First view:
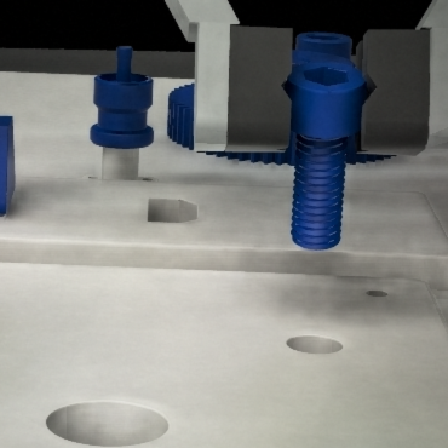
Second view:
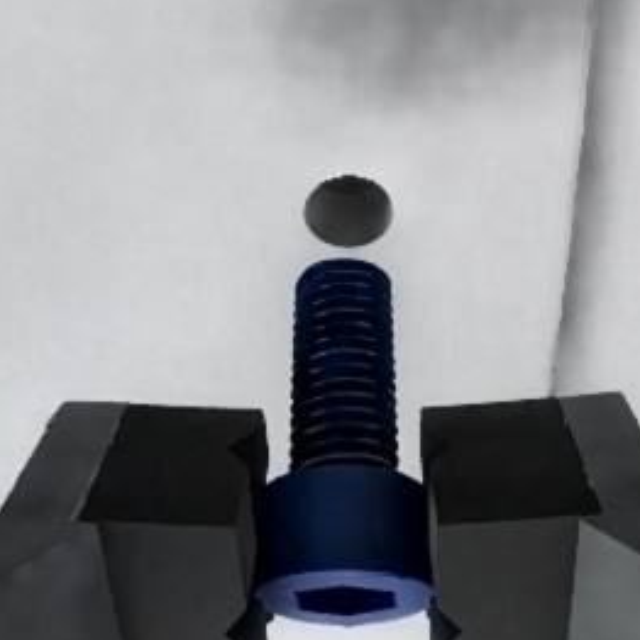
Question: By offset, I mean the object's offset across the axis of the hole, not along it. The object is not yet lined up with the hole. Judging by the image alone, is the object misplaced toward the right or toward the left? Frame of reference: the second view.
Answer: Toward the left

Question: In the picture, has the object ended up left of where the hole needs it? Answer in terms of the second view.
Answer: Yes

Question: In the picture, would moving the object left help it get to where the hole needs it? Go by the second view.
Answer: No

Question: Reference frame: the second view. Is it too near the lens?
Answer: Yes

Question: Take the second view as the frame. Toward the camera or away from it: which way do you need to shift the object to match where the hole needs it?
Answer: Away

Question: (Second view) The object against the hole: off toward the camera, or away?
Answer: toward the camera

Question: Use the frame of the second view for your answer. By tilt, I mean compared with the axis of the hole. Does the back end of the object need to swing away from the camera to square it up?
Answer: No
